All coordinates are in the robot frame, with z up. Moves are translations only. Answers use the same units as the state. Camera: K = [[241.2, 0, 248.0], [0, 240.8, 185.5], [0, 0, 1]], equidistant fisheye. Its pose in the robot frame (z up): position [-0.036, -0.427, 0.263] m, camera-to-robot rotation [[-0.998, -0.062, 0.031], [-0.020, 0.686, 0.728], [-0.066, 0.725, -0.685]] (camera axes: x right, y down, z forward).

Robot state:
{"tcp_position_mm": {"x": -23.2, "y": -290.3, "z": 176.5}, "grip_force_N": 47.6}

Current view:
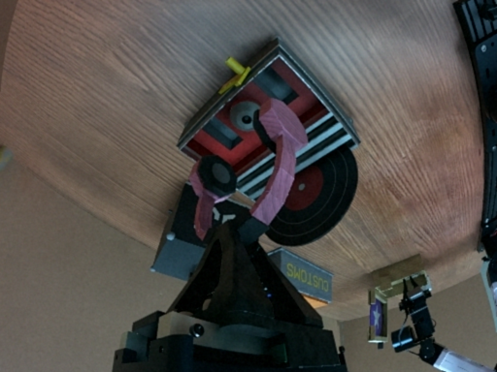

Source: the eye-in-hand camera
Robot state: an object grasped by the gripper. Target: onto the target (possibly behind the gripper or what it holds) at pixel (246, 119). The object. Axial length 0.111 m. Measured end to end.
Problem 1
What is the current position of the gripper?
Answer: {"x": -23.2, "y": -290.3, "z": 176.5}

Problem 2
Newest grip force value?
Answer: 47.6 N
